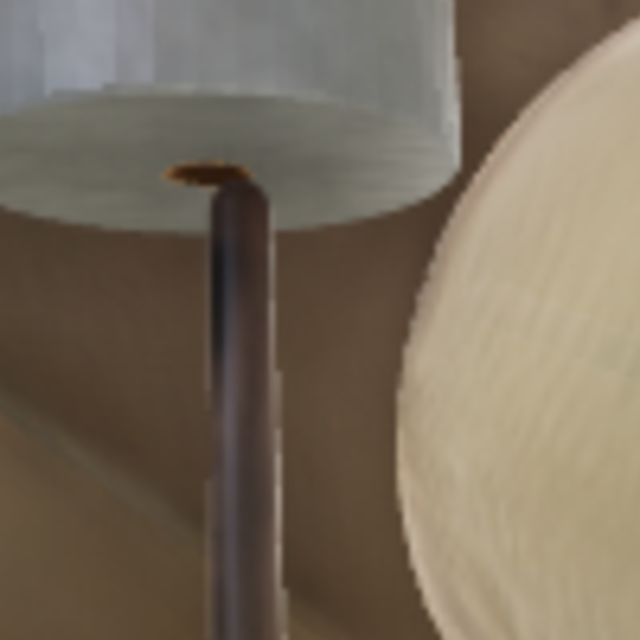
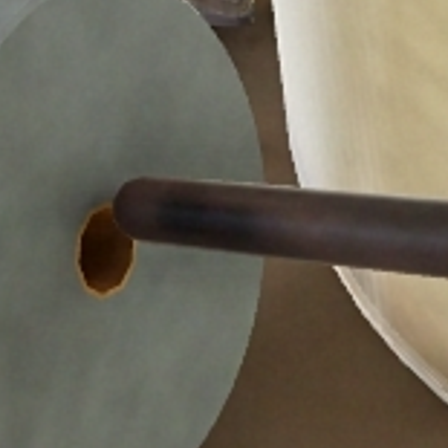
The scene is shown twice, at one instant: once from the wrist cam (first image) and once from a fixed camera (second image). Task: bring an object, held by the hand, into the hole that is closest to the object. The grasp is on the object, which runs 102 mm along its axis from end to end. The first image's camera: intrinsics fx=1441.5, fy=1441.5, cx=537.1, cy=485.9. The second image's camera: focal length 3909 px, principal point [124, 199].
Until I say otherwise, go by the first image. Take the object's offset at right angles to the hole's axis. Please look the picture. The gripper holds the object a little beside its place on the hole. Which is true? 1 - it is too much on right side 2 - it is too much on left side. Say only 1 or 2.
1
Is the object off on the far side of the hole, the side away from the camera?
No
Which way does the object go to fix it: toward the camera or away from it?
Away from the camera, 2.3 mm.
